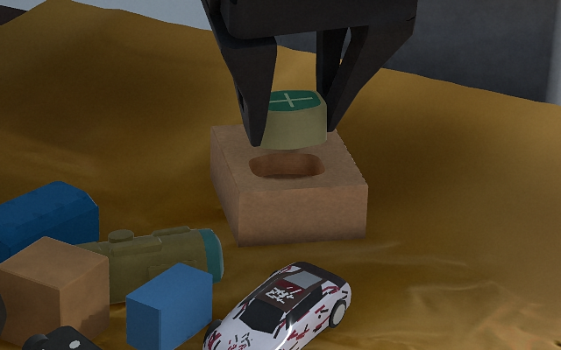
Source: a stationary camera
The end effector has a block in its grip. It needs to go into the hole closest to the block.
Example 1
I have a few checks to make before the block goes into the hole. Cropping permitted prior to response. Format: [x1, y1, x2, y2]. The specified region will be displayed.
[200, 70, 350, 220]
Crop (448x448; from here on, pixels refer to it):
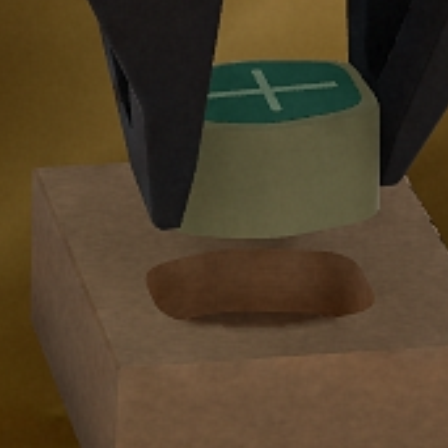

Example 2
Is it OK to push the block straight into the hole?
No. Tilt the block's top 2° right, pivoting on its lower end. Shift the block 4 mm away from the camera. Then guide it straight in.
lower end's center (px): (264, 199)

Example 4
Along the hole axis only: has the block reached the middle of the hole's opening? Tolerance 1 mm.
no
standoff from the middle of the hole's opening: 15 mm
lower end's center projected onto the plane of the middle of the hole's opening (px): (260, 299)
